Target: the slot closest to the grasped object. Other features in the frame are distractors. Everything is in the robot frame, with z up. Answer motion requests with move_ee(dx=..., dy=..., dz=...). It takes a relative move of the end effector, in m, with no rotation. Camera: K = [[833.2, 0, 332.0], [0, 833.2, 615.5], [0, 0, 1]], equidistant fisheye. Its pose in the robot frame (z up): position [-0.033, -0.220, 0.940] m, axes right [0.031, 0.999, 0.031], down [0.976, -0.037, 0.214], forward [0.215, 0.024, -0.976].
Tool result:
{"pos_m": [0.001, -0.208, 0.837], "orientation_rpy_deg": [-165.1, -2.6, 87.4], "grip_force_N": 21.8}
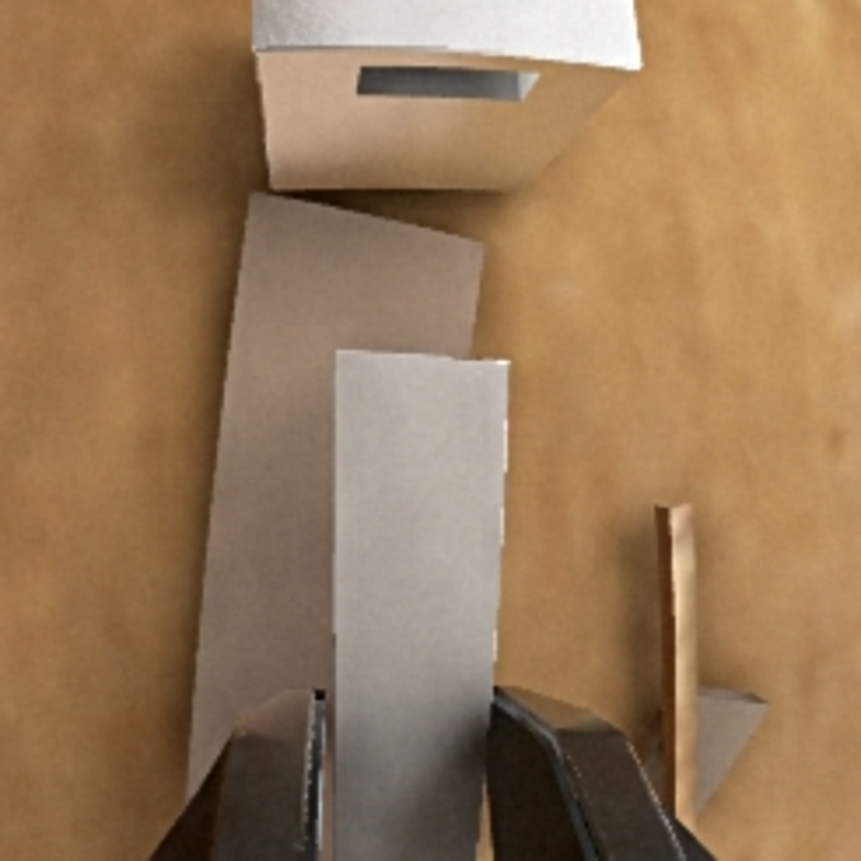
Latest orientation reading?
[-165.1, -2.6, 87.4]
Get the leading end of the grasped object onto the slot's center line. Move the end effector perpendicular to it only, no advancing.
move_ee(dx=0.000, dy=0.005, dz=-0.002)
